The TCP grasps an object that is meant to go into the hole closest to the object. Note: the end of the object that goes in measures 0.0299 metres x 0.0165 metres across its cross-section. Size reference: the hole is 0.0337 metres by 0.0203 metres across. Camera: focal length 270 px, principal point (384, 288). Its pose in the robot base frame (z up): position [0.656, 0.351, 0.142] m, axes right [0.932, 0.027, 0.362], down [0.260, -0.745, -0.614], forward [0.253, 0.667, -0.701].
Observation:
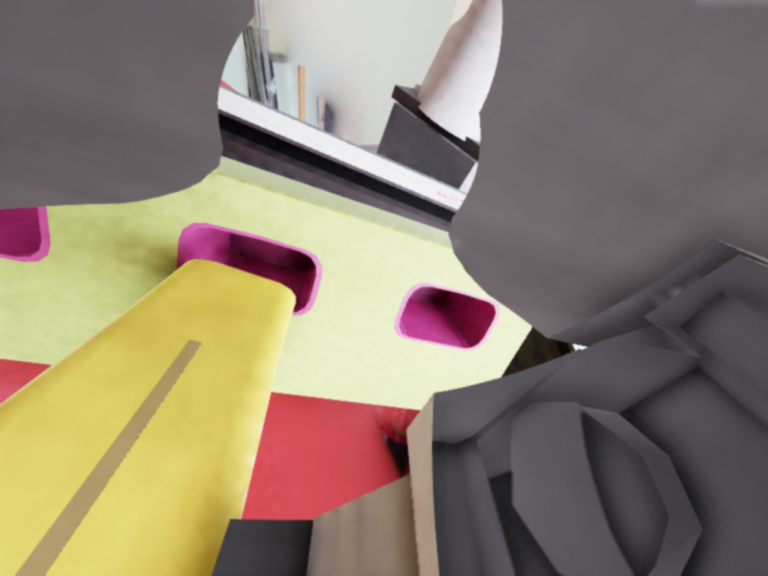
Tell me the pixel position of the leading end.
(246, 287)

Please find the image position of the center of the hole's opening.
(252, 273)

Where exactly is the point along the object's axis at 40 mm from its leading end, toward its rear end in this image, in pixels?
(146, 439)

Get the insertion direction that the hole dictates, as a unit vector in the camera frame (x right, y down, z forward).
[-0.16, -0.42, 0.89]

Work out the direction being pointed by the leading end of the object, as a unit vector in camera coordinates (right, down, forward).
[-0.05, -0.57, 0.82]

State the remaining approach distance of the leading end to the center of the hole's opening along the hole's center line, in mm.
4.0 mm

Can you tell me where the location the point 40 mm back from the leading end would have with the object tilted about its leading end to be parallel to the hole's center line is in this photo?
(159, 406)

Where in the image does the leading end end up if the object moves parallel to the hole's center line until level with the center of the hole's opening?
(250, 281)

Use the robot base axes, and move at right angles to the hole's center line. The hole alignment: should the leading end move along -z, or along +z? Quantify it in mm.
+z, 2.4 mm

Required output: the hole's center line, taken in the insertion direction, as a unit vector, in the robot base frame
[-0.03, 0.90, -0.43]

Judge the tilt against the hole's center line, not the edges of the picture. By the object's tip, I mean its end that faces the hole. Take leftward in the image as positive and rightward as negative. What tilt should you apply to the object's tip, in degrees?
6.3°

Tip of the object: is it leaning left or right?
Right.

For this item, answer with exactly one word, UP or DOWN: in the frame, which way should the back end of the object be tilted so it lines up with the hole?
UP

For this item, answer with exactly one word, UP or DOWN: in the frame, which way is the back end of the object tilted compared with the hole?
DOWN

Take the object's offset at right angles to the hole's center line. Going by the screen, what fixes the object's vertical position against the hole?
Bring it higher

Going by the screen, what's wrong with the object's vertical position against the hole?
It's low

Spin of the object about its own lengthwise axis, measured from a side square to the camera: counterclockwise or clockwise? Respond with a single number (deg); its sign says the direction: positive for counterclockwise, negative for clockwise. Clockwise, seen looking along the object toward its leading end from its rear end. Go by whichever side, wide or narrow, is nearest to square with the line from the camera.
13.9

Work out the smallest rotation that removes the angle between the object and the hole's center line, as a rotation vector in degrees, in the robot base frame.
[-12, 1, 2]

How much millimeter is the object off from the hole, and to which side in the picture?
1.2 mm to the left

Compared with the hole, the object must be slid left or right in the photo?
Right

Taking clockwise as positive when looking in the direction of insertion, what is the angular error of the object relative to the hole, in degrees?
5.5°

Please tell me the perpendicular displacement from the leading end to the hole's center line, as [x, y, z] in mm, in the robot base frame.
[0.3, 1.1, 2.4]
